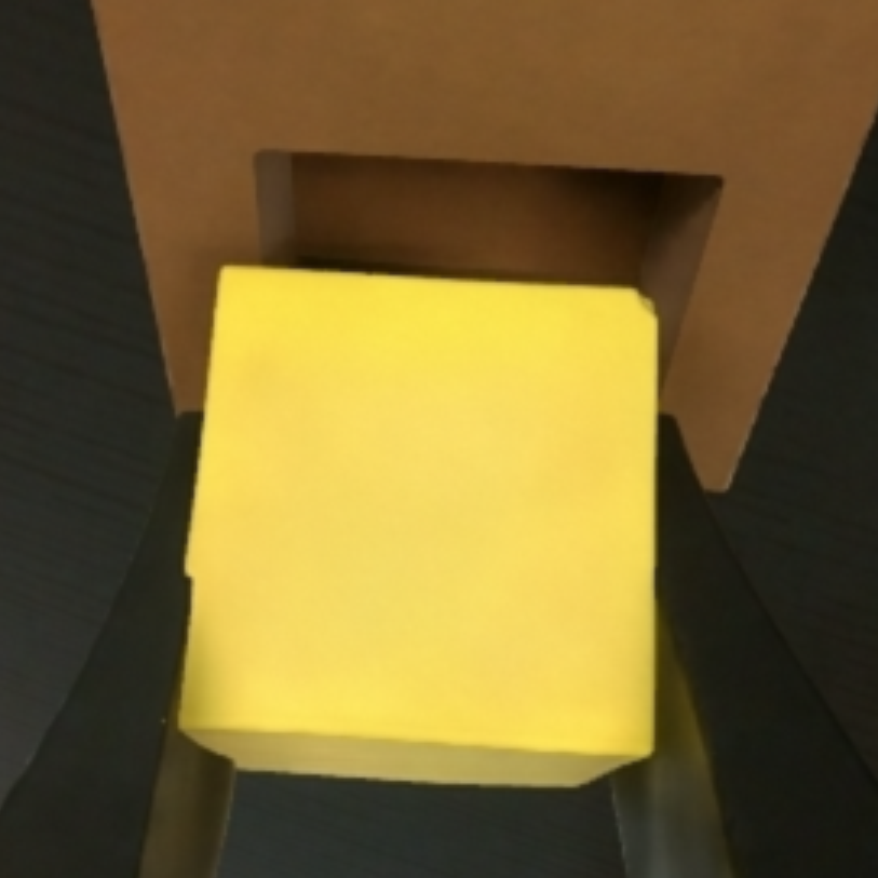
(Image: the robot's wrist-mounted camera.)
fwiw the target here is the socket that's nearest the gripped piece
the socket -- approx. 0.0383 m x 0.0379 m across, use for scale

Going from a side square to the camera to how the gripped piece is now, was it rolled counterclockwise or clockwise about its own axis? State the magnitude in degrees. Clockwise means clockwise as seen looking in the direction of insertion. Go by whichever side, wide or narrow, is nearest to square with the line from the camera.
clockwise, 1.5°
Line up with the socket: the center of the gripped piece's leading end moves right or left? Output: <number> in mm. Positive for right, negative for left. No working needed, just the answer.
3.7
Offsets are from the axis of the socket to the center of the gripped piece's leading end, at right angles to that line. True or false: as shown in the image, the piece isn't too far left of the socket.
False
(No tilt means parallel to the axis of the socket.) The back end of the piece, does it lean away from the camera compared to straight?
Yes
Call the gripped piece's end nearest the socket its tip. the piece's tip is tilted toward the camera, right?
yes
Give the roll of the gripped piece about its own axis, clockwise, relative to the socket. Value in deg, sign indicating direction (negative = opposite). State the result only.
1.2
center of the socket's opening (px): (473, 310)
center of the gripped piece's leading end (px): (429, 354)
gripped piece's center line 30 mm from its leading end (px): (414, 697)
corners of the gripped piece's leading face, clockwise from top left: (216, 261), (659, 286), (592, 425), (251, 407)
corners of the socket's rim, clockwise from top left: (247, 147), (726, 175), (649, 437), (274, 415)
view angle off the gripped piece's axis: 68.5°
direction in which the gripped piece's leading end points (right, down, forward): [0.04, -0.93, 0.36]
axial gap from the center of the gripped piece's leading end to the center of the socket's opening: 5.0 mm
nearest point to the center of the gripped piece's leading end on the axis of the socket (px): (471, 353)
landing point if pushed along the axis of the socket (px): (432, 310)
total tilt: 15.5°
